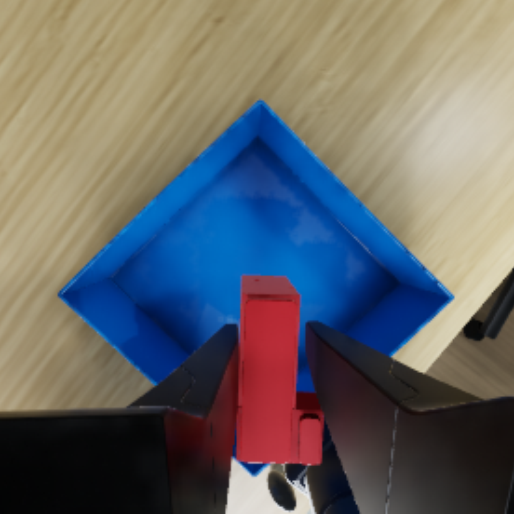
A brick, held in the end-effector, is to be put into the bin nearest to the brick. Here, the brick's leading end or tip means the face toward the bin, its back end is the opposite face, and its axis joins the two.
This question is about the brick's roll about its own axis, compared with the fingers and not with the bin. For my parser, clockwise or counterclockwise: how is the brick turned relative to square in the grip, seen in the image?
clockwise
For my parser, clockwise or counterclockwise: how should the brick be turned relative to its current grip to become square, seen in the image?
counterclockwise
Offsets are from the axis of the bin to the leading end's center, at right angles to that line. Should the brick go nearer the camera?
Yes
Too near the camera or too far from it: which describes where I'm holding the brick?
Too far from it.
